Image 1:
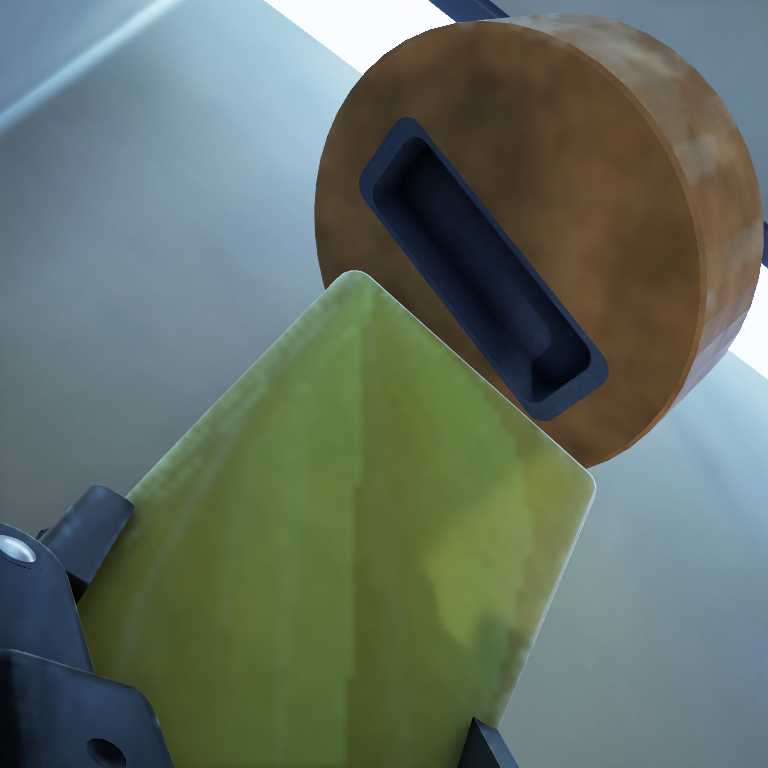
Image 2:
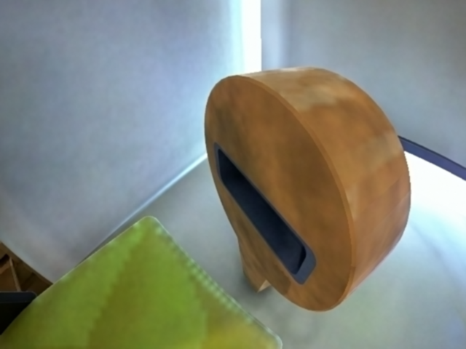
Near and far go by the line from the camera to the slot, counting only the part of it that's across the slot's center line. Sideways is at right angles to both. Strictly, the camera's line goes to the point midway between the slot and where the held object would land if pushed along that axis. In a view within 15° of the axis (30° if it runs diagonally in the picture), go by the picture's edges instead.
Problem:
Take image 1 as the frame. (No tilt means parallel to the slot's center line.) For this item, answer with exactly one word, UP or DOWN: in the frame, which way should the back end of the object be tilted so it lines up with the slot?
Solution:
UP

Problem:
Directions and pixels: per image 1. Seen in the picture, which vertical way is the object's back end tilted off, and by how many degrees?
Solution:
Down, 17.1°

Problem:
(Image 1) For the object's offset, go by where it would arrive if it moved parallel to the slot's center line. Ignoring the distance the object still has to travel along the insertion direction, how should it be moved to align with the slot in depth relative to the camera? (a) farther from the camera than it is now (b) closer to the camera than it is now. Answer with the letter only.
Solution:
a

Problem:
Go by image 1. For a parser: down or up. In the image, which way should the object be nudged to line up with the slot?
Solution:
up

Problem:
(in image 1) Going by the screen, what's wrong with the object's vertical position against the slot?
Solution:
It's low
